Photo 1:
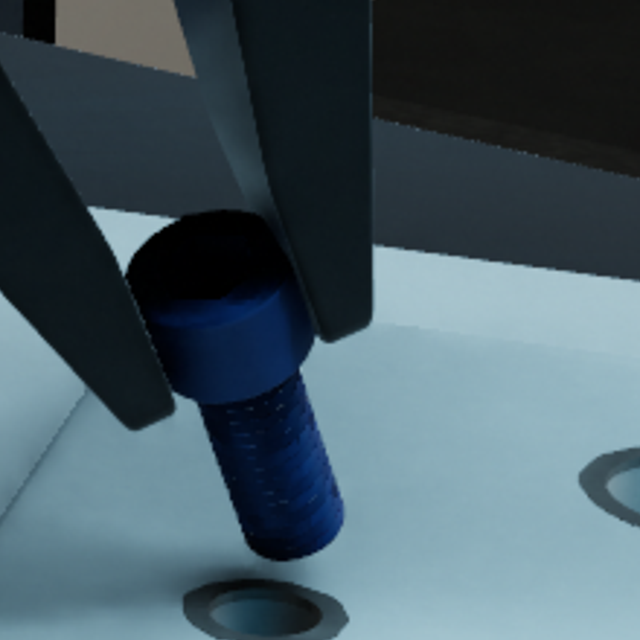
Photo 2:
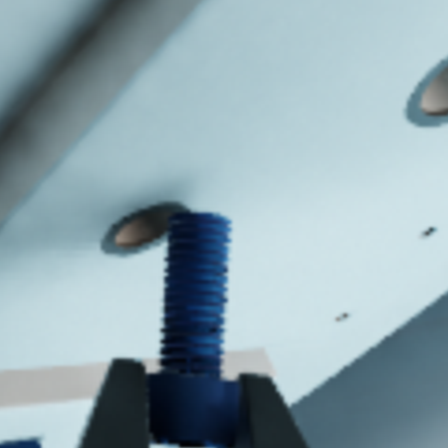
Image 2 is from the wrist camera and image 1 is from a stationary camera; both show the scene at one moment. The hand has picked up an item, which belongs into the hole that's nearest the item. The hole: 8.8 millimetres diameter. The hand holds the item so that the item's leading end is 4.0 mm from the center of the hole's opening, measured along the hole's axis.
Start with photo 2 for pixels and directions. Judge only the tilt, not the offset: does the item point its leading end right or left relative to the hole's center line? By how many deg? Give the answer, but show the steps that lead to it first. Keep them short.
Leading end at [200, 219]
20 mm back along its center line: [188, 377]
If it were straight, that would be at [266, 358]
The difference has a component of 79.6 px left
At about 8.29 px/mm, that's 79.6 / 8.29 = 9.6 mm
Its rear end leans asin(9.6 / 20) = 29° that way, so its leading end points right
Answer: 29 degrees right

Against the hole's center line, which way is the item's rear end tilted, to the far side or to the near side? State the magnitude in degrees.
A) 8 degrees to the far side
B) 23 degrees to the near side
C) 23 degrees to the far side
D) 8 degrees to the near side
A

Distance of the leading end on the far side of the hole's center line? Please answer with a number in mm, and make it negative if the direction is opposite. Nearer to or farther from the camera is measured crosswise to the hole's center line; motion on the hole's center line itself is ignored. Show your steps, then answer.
Photo 2: leading end at [200, 219], hole at [146, 230]
Photo 1: leading end at [296, 526], hole at [265, 612]
Let g be the gap along the axis, d the offset away from photo 2's camera, and s the offset to the right in photo 2
s ≈ 6.9 mm
In photo 2 it looks 1.7 mm out along the axis: 0.91 g + 0.41 d - 0.01 s = 1.7
In photo 1 it looks 7.0 mm out along the axis: 0.91 g - 0.31 d + 0.28 s = 7.0
Solving: g = 4.0 mm, d = -4.6 mm
Answer: -4.6
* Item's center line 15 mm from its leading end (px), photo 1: [251, 396]
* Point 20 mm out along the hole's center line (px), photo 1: [282, 371]
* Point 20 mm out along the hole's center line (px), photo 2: [206, 363]
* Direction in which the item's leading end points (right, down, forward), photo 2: [0.09, -0.96, 0.26]
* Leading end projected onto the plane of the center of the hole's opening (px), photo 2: [187, 193]
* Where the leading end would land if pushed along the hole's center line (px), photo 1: [292, 572]

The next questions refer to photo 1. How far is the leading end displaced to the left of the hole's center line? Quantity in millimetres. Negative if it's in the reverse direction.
-1.9

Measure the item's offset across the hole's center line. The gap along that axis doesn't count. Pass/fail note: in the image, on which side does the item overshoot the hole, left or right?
Right
